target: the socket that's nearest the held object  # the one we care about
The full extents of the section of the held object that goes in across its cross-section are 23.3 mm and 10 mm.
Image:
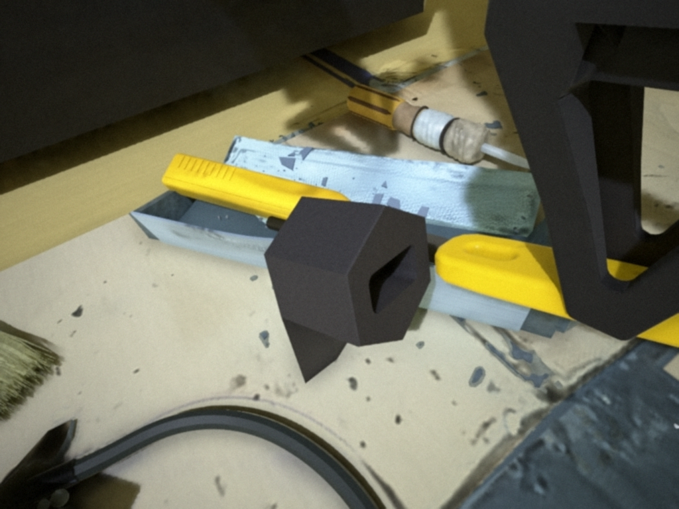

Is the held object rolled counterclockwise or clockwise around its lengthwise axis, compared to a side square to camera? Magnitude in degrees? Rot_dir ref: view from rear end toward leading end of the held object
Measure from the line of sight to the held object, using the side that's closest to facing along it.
32 degrees counterclockwise

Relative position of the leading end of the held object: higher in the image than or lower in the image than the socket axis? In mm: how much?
12.1 mm higher

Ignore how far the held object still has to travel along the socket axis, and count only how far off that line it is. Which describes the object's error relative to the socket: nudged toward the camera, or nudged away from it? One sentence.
It's nudged away from the camera.

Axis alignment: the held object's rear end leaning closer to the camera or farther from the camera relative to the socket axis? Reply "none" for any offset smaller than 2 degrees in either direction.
closer

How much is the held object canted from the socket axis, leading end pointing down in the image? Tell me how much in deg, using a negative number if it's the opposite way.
-3

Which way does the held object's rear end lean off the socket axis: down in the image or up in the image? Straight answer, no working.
down
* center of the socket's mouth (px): (394, 278)
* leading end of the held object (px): (444, 253)
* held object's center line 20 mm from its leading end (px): (497, 265)
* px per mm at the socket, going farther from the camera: 1.5
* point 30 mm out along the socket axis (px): (478, 297)
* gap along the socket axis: 9.5 mm
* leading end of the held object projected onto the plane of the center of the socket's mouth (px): (421, 249)
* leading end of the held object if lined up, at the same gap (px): (418, 283)
